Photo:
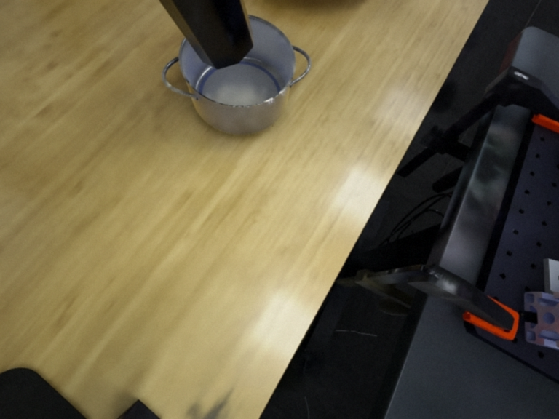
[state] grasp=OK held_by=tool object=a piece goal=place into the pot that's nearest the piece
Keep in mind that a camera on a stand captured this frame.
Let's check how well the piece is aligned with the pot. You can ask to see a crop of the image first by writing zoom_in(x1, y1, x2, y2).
zoom_in(130, 0, 360, 230)
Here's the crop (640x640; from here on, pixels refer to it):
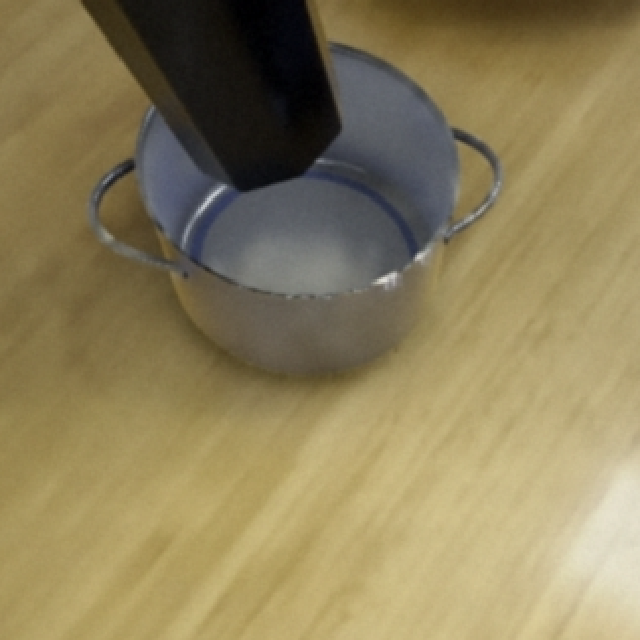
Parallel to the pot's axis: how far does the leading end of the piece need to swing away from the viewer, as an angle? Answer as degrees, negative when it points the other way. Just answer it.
5
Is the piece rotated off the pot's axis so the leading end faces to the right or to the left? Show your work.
Leading end at (270, 130)
30 mm back along its center line: (230, 46)
If it were straight, that would be at (262, 47)
The difference has a component of 31.8 px to the left
At about 3.31 px/mm, that's 31.8 / 3.31 = 9.6 mm
Its top leans asin(9.6 / 30) = 19° that way, so its leading end points to the right
So: right
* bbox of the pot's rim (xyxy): [139, 40, 455, 293]
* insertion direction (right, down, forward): [-0.09, 0.28, 0.96]
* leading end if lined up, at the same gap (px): (299, 130)
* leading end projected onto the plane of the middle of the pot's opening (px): (273, 160)
